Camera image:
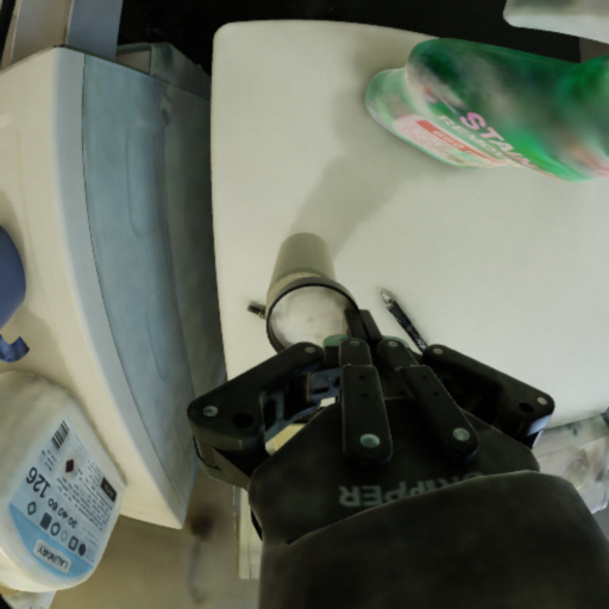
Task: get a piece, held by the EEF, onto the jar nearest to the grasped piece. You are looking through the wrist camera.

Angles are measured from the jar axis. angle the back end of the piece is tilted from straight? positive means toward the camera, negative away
+6°
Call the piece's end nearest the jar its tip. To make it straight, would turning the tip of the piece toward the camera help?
Yes
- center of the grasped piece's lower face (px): (313, 318)
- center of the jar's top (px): (303, 318)
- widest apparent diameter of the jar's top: 76 px
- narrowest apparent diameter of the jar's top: 64 px
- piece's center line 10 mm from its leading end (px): (314, 326)
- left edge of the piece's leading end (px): (268, 319)
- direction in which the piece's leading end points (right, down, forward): [0.00, -0.38, 0.93]
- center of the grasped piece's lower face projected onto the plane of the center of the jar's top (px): (313, 315)
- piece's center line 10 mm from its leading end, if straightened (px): (314, 327)
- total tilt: 6°
